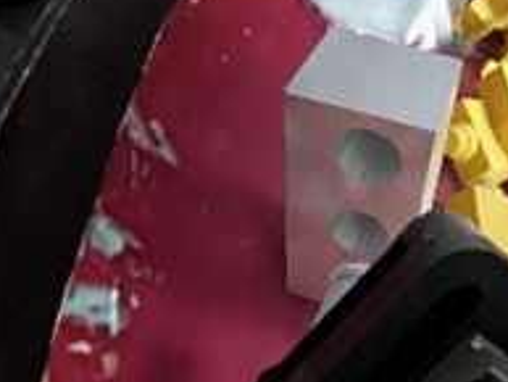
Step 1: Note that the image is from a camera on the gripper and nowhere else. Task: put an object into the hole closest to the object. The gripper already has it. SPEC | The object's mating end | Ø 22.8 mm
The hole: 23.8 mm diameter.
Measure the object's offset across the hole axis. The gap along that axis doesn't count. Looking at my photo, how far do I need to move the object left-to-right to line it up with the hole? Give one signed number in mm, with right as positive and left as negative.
-9.1 mm
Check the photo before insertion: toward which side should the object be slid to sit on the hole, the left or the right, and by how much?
The left, 9.1 mm
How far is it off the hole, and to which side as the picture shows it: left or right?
9.1 mm to the right
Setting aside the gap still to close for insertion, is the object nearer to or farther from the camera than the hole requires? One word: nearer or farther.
nearer
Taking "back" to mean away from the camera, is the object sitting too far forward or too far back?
too far forward
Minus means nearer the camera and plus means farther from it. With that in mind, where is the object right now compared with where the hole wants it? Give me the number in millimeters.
-7.8 mm
